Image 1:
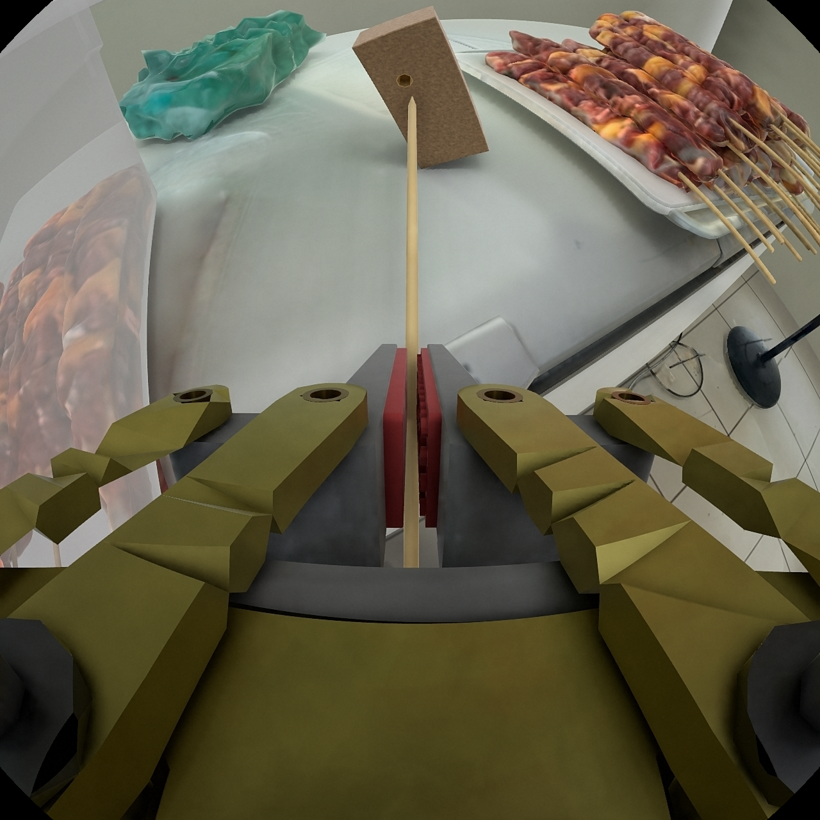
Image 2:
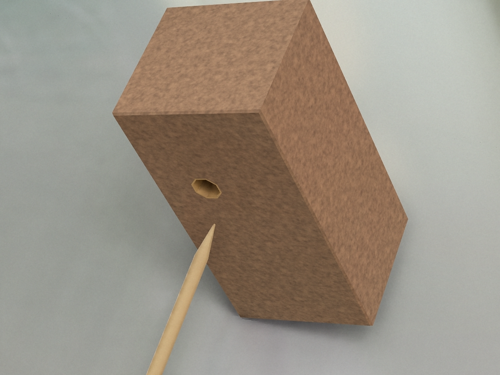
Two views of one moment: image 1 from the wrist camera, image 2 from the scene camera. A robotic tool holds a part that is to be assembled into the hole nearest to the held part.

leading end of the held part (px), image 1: (412, 96)
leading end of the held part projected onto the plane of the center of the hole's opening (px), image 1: (412, 93)
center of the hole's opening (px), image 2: (206, 188)
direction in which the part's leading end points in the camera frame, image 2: [0.31, -0.80, 0.51]
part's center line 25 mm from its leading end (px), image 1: (412, 115)
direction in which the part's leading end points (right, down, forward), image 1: [0.00, -0.97, 0.26]
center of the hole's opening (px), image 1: (404, 80)
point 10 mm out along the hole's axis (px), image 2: (194, 214)
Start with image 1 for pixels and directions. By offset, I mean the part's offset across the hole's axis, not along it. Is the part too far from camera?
Yes
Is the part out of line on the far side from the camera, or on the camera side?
On the far side from the camera, 8.8 mm.
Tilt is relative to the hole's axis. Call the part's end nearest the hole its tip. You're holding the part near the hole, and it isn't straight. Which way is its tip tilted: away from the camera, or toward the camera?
toward
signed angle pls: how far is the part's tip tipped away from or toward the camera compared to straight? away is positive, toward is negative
-4°
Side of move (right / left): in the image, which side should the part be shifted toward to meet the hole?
Left
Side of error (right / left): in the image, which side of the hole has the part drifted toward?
Right
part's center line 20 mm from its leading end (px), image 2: (192, 279)
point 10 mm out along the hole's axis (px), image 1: (404, 86)
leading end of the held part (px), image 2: (214, 224)
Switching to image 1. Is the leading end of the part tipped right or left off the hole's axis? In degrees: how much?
1° left
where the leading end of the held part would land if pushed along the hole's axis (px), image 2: (220, 209)
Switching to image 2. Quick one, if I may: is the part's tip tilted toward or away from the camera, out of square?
Toward
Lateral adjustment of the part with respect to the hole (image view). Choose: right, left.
Left
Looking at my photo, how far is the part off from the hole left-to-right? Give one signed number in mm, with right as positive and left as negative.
+6.6 mm
